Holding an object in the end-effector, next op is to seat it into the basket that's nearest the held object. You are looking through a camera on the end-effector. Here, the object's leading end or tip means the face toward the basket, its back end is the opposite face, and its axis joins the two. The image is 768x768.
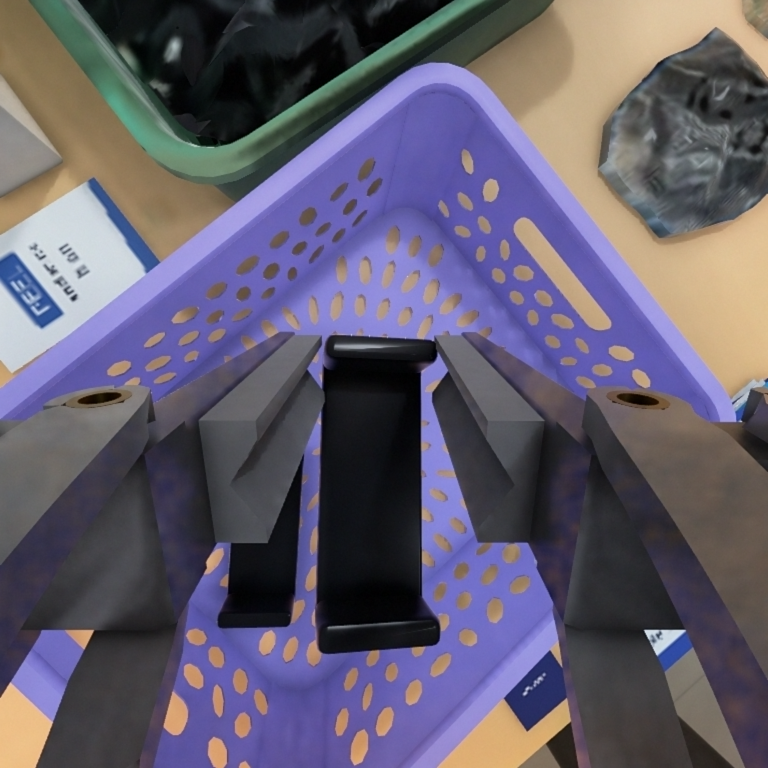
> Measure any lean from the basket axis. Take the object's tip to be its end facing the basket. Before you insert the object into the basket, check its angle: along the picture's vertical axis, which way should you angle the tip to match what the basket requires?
Up
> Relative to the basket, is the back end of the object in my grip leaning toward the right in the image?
Yes
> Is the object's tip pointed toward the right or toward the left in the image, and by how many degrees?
Toward the left, 2.4°
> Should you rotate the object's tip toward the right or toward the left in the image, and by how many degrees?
Toward the right, 2.4°
